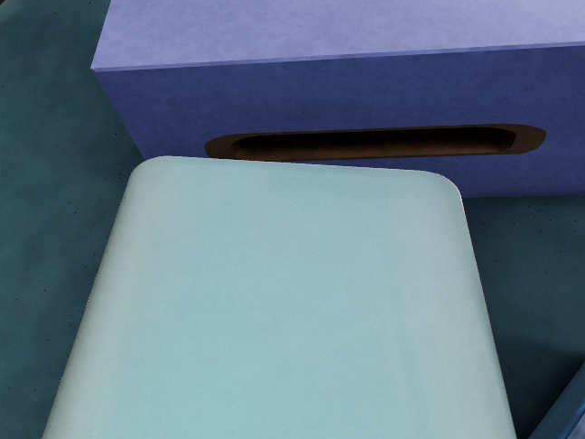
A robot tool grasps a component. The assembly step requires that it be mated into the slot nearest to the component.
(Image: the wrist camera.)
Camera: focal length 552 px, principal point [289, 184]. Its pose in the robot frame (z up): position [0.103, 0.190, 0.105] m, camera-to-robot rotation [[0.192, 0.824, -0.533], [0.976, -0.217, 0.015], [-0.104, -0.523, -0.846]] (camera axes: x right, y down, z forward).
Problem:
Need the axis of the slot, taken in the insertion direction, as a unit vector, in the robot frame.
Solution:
[-0.97, 0.23, 0.00]
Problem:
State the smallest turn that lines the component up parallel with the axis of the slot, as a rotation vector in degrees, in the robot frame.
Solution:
[3, 11, -2]
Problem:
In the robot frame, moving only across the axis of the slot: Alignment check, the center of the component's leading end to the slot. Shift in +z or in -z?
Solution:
-z
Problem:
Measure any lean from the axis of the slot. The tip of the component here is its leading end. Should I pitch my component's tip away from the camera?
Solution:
No.
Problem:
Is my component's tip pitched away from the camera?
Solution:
Yes.
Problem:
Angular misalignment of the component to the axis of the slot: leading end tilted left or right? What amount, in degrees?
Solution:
1° left
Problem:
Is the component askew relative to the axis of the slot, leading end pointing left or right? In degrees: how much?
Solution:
1° left
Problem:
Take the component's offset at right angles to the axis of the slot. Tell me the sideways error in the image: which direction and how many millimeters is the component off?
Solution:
Left, 18.4 mm
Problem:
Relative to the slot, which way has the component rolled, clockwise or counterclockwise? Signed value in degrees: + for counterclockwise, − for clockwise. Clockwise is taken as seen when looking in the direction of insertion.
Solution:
-9
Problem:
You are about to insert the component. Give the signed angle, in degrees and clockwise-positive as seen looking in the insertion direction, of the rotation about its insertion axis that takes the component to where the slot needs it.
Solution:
-9°
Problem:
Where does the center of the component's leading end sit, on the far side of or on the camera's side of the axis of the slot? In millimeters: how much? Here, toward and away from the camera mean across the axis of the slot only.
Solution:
18.4 mm to the camera's side
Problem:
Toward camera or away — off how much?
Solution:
18.4 mm toward the camera.
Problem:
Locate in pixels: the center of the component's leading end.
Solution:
[294, 168]
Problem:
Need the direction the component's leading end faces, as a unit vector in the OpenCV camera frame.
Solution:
[0.03, -0.73, 0.69]
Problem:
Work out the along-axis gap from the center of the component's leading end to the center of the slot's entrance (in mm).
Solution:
19.6
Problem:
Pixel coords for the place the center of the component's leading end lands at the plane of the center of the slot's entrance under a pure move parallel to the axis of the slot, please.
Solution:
[297, 101]
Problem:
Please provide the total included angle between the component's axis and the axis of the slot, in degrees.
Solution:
12
